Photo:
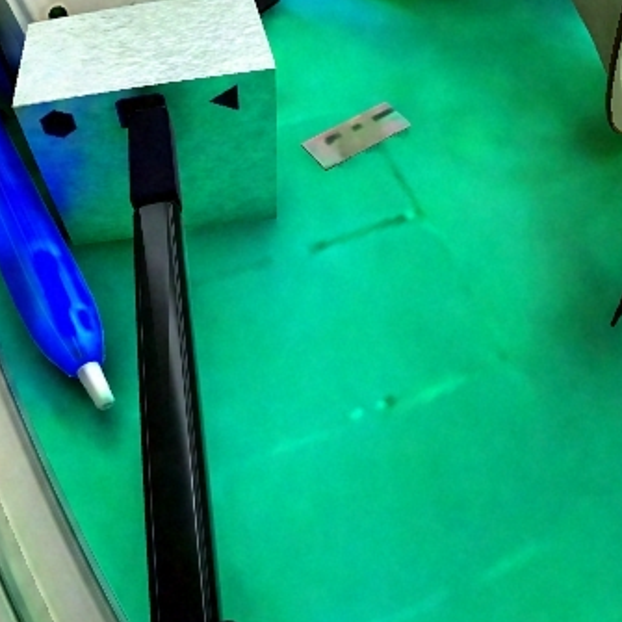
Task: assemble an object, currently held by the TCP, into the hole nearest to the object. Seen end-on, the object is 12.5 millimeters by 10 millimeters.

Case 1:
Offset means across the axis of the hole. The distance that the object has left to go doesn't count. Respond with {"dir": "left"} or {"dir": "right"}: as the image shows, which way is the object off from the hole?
{"dir": "right"}
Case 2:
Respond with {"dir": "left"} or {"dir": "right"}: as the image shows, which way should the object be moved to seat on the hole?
{"dir": "left"}
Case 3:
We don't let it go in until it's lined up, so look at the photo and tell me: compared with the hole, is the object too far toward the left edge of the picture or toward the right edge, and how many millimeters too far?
Toward the right edge, 2.4 mm
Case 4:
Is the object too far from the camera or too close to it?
Too close to the camera, by 2.2 mm.
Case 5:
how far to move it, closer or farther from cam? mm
farther, 2.2 mm
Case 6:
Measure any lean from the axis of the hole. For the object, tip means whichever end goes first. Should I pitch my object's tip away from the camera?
No.
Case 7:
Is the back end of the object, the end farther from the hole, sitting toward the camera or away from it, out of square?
Toward the camera
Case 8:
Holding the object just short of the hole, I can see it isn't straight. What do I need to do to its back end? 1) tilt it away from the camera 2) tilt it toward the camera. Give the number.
1
